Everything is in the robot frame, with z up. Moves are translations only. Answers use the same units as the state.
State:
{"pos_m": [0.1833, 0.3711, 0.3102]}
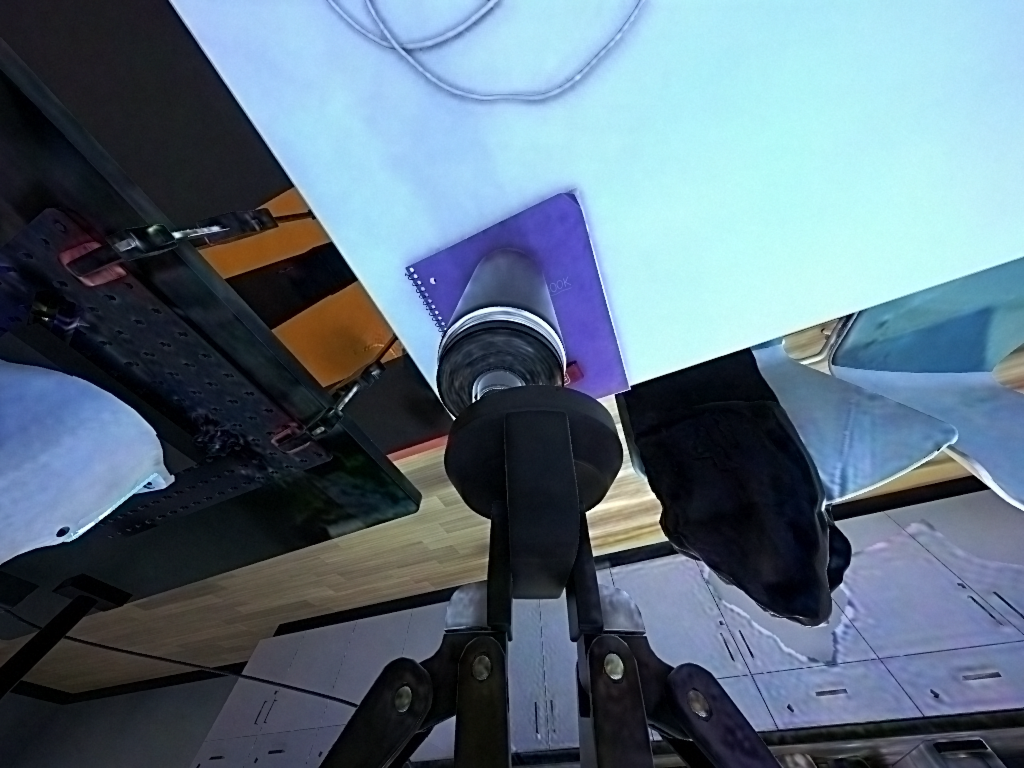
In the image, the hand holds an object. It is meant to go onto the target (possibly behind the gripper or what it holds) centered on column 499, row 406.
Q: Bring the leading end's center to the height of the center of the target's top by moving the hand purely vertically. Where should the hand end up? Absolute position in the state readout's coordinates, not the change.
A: [0.1833, 0.3711, 0.2823]
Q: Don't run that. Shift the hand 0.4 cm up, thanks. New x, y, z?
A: [0.1833, 0.3711, 0.3142]
